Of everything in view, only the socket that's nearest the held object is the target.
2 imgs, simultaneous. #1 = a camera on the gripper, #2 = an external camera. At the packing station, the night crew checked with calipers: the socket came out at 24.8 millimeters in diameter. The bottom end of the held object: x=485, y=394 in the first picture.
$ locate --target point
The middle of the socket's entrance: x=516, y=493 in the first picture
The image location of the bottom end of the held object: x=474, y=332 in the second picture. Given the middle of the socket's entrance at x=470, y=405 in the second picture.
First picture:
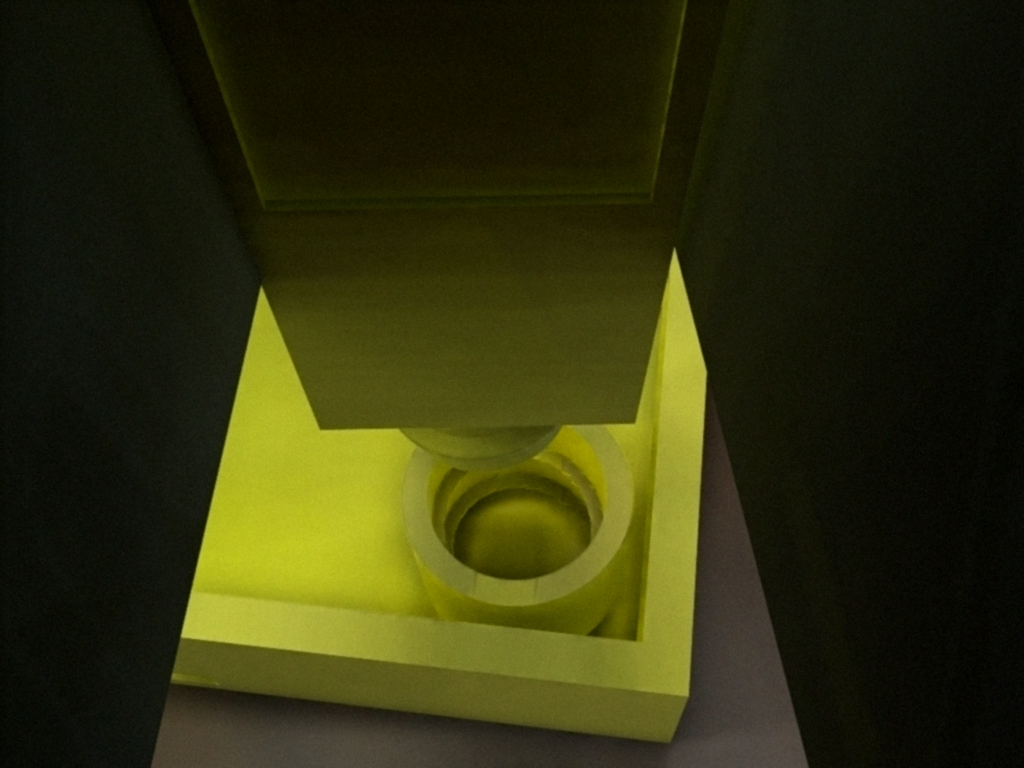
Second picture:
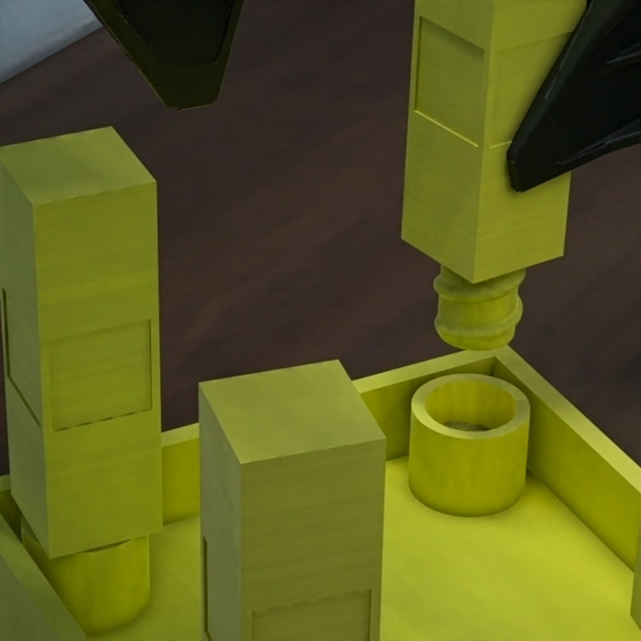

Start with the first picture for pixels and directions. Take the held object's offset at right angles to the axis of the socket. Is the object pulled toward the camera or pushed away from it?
pushed
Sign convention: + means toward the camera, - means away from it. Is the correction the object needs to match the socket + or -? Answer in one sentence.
The correction is +.
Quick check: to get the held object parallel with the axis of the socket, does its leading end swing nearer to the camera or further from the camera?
nearer
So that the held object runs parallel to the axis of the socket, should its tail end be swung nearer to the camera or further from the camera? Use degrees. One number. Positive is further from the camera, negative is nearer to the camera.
+3.0
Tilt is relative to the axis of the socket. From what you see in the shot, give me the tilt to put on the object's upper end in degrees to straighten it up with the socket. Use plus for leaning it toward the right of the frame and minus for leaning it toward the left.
-1.6°
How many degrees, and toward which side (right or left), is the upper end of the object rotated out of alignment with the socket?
1.6° to the right
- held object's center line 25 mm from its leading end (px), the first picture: x=478, y=290
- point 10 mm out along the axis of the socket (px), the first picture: x=513, y=463
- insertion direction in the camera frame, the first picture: [0.04, 0.47, 0.88]
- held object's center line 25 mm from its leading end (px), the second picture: x=481, y=247
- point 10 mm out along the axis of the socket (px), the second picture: x=472, y=374
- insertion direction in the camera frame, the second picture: [-0.02, 0.85, 0.52]
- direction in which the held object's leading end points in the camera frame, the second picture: [-0.04, 0.88, 0.48]
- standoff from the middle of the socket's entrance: 25.3 mm
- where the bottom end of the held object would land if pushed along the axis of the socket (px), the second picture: x=470, y=413
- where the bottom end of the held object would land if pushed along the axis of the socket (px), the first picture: x=497, y=478
